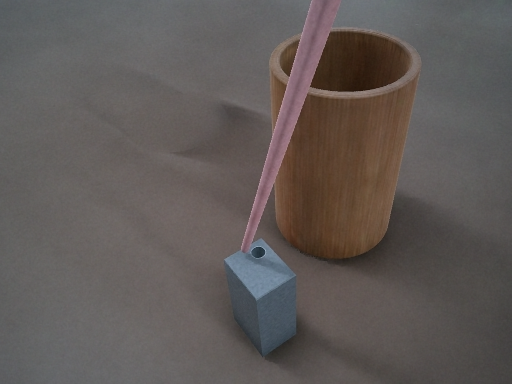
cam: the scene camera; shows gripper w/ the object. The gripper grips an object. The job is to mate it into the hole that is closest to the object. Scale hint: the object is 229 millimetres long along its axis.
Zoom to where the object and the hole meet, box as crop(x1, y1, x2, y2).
crop(210, 180, 310, 280)
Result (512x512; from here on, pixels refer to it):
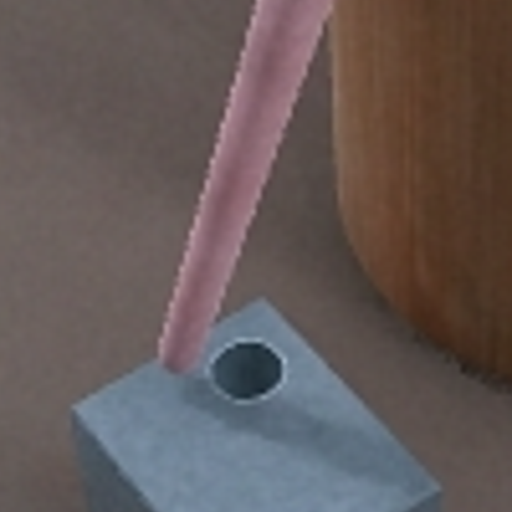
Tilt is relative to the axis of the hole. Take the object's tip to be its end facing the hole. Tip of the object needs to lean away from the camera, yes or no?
No
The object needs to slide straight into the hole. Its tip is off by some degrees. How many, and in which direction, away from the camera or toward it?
8.4 degrees, away from the camera.
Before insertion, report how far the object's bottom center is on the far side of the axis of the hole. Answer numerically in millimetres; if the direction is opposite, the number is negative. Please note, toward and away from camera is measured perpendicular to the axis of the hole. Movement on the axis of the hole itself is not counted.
-0.8
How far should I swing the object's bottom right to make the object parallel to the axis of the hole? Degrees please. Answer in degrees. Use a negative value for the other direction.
+13.9
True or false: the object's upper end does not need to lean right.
true
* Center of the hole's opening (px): [247, 370]
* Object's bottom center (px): [175, 365]
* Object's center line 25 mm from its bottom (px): [221, 224]
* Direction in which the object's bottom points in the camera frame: [-0.19, 0.63, 0.76]
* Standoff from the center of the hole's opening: 3.0 mm
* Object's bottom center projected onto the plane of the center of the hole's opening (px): [177, 384]
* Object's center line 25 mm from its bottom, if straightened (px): [153, 197]
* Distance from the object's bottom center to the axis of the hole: 7.3 mm
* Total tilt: 16.2 degrees
